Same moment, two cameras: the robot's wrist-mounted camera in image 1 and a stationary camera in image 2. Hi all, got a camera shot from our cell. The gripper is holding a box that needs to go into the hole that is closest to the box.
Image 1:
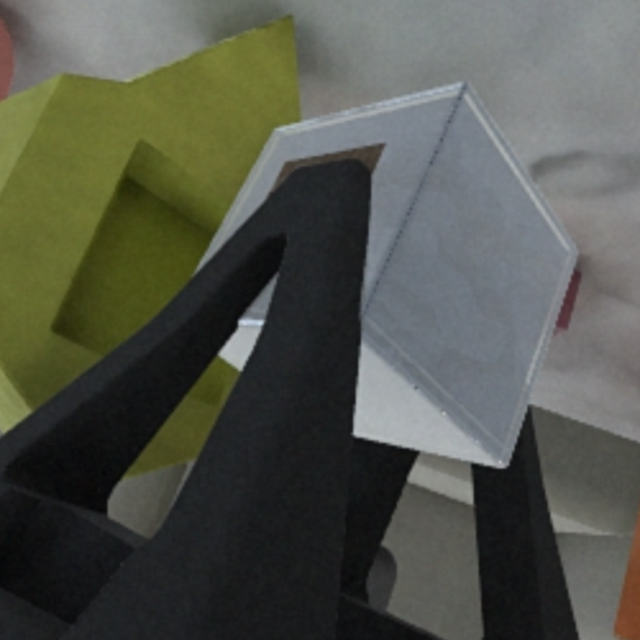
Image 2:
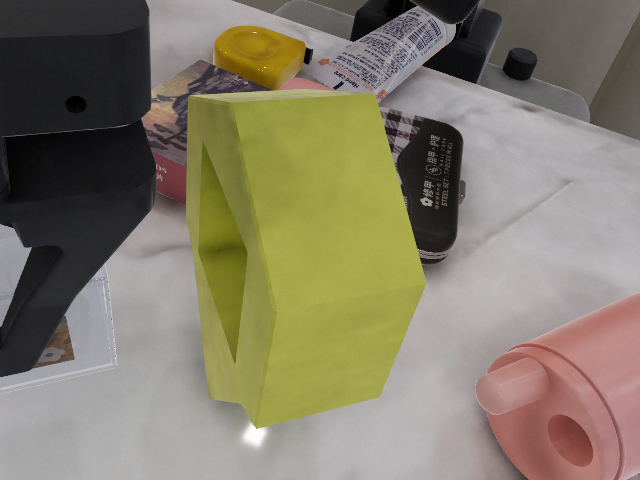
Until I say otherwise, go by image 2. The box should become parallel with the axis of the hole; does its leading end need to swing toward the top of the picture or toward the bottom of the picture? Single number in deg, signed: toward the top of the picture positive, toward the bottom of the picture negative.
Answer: -1
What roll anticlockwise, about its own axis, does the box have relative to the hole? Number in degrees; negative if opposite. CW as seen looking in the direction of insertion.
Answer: -7
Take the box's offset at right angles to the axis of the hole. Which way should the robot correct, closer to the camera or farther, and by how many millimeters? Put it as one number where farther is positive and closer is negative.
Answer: -6.6 mm
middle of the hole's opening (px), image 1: x=180, y=279
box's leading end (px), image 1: x=297, y=283
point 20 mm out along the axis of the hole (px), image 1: x=235, y=281
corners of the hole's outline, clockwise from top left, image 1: x=139, y=136, x=281, y=240, x=216, y=408, x=47, y=330
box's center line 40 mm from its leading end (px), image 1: x=470, y=284
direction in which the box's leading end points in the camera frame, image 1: [-0.68, -0.03, 0.73]
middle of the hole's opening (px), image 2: x=218, y=252
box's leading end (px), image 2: x=100, y=260
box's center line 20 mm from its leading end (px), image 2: x=18, y=273
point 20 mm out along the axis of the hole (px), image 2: x=144, y=264
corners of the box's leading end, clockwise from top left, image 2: x=81, y=145, x=108, y=278, x=118, y=368, x=94, y=247
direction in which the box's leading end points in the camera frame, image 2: [0.92, -0.16, 0.37]
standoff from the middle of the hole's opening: 30.5 mm
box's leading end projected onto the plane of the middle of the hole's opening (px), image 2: x=212, y=243
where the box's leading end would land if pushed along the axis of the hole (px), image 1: x=206, y=281
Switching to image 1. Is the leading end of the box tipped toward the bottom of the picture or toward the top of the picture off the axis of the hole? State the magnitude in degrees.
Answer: down, 1°
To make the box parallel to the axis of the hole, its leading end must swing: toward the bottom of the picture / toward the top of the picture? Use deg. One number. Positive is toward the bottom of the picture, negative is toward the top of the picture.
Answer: -1
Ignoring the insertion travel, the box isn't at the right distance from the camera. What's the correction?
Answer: Bring it closer to the camera.
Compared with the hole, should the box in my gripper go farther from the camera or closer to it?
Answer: It should go closer to the camera.
